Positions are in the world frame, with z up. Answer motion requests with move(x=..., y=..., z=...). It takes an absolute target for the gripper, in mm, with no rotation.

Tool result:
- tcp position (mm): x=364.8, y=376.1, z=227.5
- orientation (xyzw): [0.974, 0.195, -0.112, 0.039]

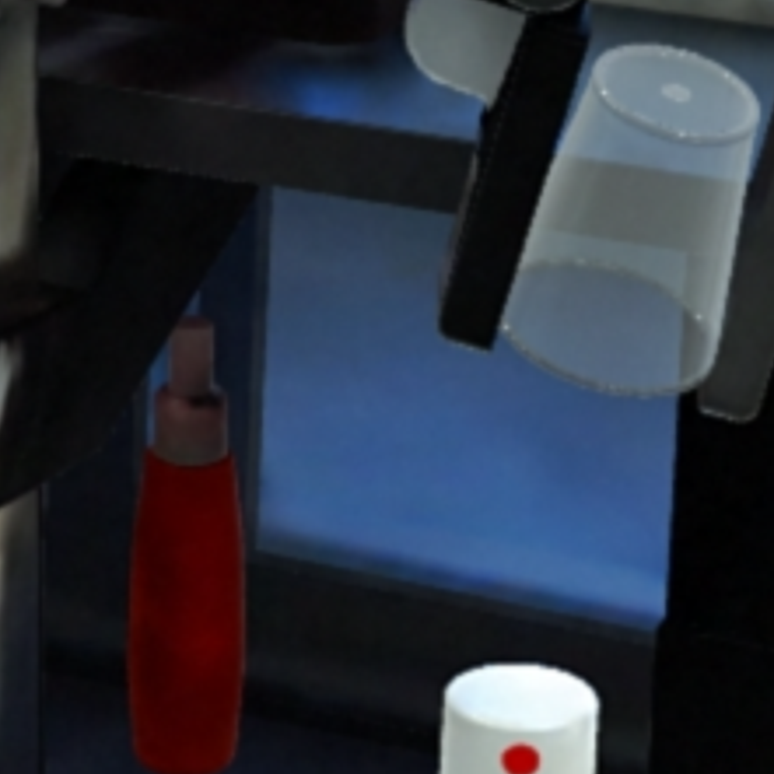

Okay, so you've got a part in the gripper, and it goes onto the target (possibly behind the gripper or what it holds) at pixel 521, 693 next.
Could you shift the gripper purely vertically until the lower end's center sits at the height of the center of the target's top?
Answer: move(x=364.8, y=376.1, z=184.5)
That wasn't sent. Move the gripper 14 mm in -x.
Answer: move(x=350.8, y=376.1, z=227.5)
